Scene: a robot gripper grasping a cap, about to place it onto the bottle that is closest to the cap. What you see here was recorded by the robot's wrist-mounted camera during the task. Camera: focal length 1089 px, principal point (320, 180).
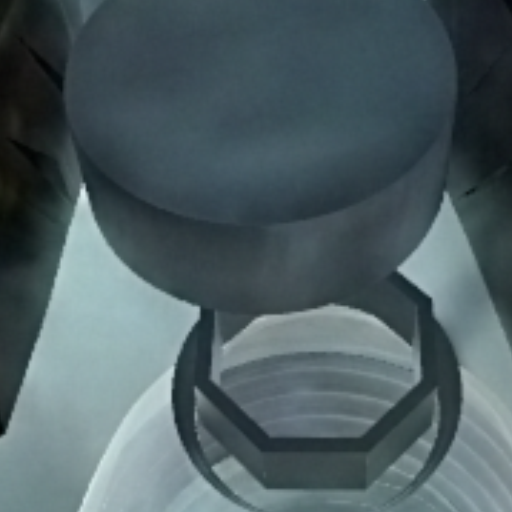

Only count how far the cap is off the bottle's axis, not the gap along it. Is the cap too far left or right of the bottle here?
left
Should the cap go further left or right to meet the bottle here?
right
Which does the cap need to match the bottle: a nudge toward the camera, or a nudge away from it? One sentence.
It needs a nudge toward the camera.
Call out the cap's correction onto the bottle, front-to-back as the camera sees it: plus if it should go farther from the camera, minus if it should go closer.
-5 mm
